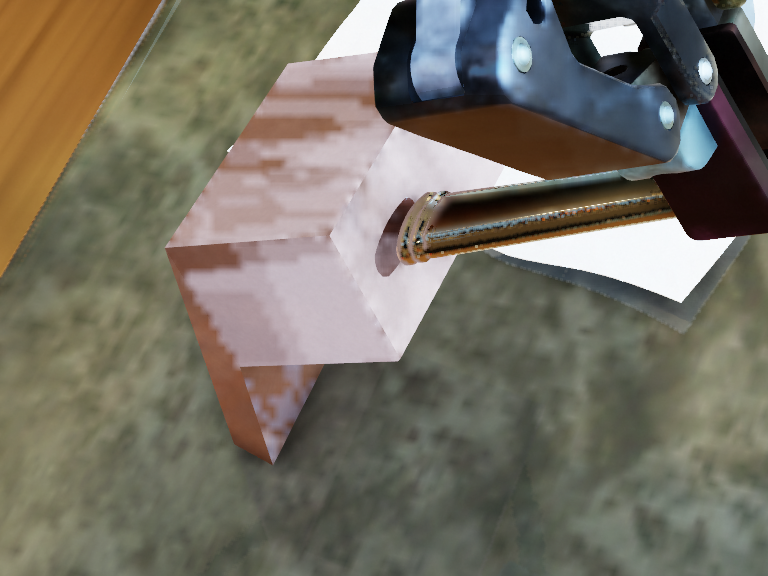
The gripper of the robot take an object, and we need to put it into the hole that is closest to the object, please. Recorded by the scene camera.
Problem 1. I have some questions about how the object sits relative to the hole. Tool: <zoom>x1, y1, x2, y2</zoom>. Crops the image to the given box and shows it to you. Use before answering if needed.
<zoom>308, 30, 768, 490</zoom>
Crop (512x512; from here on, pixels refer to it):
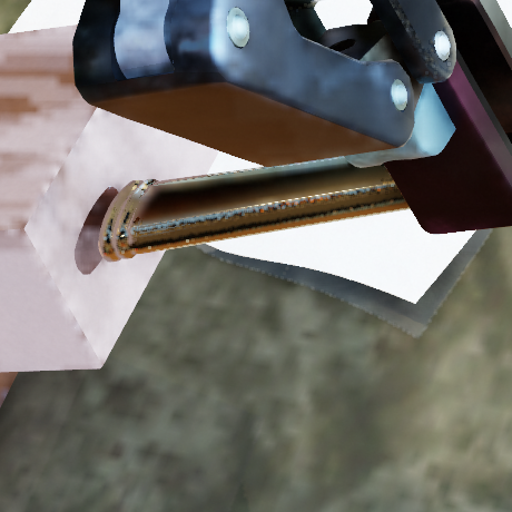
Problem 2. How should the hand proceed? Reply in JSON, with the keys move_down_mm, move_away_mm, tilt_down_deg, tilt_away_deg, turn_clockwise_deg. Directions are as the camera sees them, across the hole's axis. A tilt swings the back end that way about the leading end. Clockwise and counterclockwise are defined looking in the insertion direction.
{"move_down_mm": 1.3, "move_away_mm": 1.1, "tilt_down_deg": 4, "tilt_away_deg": 2, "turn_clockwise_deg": 0}
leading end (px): (113, 222)
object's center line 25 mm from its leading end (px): (214, 207)
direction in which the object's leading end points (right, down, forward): [-0.79, 0.11, 0.60]
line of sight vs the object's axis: 54°
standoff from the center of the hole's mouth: 4.5 mm
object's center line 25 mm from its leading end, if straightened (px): (218, 215)
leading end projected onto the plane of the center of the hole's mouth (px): (95, 224)
